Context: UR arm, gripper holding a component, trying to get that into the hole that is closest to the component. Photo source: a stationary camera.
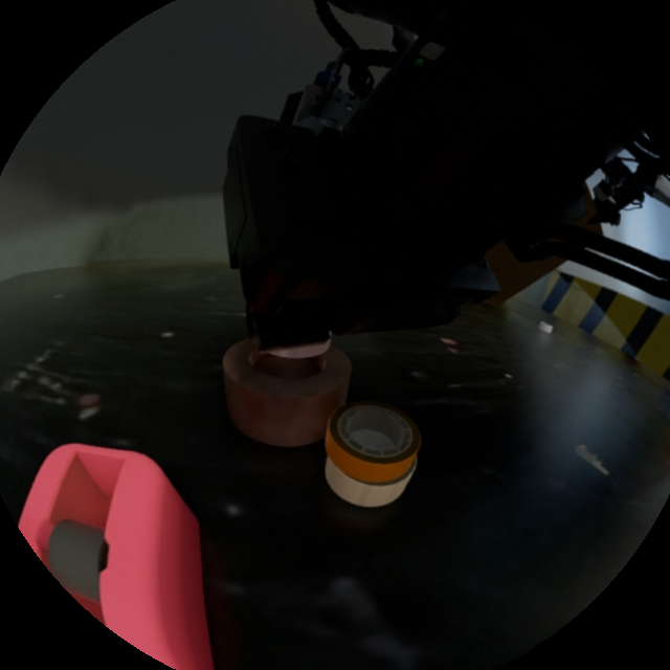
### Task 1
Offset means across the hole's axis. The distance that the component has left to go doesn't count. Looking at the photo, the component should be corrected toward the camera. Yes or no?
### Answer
Yes
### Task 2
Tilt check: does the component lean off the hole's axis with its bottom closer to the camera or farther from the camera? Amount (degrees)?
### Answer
0 degrees
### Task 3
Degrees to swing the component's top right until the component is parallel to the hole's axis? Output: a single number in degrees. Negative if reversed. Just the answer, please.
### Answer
0
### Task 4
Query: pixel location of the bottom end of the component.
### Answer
[292, 341]
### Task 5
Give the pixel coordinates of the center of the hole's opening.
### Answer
[287, 358]
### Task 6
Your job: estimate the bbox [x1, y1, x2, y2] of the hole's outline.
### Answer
[249, 342, 325, 378]
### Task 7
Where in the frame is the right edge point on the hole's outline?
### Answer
[325, 360]
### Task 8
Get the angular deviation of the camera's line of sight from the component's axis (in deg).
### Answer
67
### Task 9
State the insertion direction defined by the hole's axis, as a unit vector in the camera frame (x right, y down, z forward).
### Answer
[-0.13, 0.92, 0.37]
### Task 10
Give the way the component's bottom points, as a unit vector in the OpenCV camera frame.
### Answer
[-0.12, 0.92, 0.36]
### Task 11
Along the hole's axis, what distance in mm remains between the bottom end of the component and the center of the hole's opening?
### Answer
10.1 mm
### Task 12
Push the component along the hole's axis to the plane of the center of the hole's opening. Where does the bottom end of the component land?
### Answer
[291, 356]
